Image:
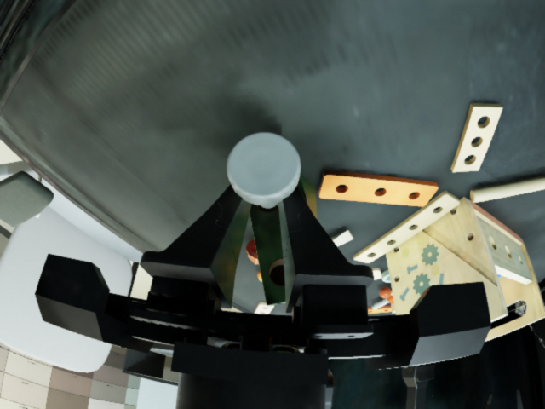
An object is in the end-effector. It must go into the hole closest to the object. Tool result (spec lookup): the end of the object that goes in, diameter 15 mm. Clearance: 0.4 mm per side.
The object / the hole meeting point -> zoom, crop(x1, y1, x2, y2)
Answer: crop(220, 120, 320, 220)
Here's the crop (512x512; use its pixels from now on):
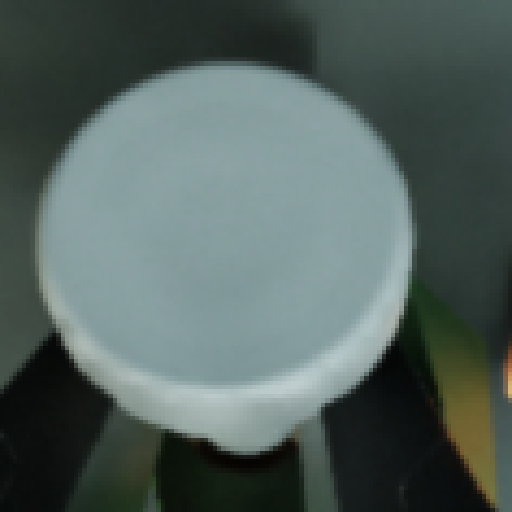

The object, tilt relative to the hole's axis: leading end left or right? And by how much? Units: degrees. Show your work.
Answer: Leading end at (247, 399)
50 mm back along its center line: (223, 238)
If it were straight, that would be at (237, 178)
The difference has a component of 16.0 px left
At about 11.28 px/mm, that's 16.0 / 11.28 = 1.4 mm
Its rear end leans asin(1.4 / 50) = 2° that way, so its leading end points right
So: right, 2°

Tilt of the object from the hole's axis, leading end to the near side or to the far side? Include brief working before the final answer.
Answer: If it were straight, the object would be seen about 23° from end-on
It's seen about 16° from end-on
Its rear end leans 23 - 16 = 7° to the near side, so its leading end points to the far side
So: far side

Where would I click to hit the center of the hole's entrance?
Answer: (245, 409)

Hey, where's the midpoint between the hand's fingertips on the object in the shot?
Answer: (255, 256)

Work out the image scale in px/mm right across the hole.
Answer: 8.1

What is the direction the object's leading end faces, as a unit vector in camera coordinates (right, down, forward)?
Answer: [0.03, 0.26, 0.97]

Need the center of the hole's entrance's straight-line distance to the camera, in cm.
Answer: 17.6 cm

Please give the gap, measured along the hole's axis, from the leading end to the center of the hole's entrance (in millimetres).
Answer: 2.6 mm

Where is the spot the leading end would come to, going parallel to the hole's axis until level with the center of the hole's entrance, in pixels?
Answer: (247, 407)

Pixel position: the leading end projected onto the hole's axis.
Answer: (244, 401)

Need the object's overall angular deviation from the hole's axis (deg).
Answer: 7°
